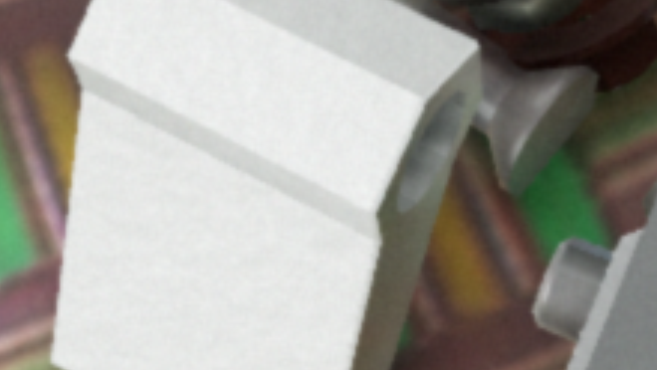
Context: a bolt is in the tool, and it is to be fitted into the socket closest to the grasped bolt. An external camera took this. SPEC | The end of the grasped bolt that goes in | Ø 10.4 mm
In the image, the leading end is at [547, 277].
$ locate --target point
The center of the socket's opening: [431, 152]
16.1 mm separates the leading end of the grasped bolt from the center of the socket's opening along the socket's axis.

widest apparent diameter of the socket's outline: 134 px
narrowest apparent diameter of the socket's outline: 32 px
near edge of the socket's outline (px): [417, 143]
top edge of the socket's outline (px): [462, 91]
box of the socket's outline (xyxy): [397, 91, 464, 212]
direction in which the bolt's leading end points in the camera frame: [-0.92, -0.36, 0.16]
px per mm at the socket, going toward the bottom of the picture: 9.5
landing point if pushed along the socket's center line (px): [415, 209]
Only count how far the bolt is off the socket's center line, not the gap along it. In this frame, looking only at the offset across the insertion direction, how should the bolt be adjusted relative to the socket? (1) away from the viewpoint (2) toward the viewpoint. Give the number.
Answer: 2
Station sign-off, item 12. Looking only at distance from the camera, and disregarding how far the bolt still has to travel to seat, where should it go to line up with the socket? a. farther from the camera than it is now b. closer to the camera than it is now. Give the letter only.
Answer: b
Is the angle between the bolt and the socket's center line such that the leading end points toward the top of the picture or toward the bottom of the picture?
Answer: down
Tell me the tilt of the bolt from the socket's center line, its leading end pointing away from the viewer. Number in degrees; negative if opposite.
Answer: -5
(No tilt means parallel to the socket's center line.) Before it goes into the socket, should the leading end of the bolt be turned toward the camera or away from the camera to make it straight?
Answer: away
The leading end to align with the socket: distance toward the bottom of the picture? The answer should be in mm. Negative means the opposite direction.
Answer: -6
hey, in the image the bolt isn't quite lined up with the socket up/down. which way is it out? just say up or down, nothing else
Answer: down
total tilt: 7°
